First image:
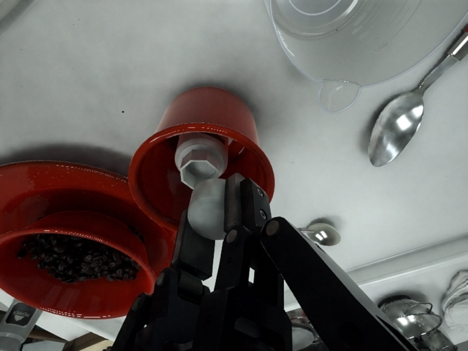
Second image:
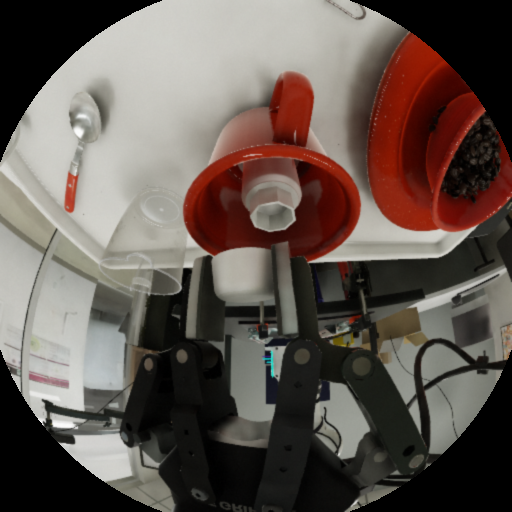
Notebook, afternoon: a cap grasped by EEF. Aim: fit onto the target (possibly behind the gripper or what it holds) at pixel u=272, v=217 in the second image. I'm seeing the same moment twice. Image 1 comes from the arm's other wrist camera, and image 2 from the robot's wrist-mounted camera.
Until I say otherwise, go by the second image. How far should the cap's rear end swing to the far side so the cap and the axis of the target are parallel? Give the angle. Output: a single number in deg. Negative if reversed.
-8
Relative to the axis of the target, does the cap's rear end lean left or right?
Right
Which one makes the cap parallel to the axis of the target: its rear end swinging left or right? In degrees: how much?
4° left
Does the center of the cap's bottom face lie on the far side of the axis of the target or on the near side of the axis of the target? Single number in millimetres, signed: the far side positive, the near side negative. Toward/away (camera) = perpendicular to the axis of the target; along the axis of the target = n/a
-3.5
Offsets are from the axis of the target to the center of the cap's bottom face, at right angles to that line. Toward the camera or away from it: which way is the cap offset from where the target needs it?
Toward
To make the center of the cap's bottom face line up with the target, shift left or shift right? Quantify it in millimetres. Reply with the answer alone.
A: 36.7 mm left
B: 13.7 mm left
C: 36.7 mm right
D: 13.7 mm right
D
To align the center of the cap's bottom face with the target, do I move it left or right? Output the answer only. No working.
Right
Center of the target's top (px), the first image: (199, 175)
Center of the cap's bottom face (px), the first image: (219, 202)
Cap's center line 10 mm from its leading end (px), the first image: (216, 213)
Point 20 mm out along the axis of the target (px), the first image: (196, 195)
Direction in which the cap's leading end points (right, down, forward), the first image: [0.10, -0.54, 0.83]
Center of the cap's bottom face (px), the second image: (246, 261)
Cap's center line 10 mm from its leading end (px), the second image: (247, 283)
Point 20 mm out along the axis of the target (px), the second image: (274, 248)
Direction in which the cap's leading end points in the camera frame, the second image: [-0.07, -0.93, 0.37]
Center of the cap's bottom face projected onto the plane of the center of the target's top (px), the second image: (247, 214)
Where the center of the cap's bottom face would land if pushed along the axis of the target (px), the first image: (220, 170)
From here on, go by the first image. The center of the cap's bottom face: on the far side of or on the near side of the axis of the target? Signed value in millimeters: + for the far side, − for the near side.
-5.3
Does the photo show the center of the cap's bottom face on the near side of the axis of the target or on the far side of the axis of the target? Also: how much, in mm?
5.3 mm to the near side
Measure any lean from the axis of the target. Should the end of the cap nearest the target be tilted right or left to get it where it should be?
left
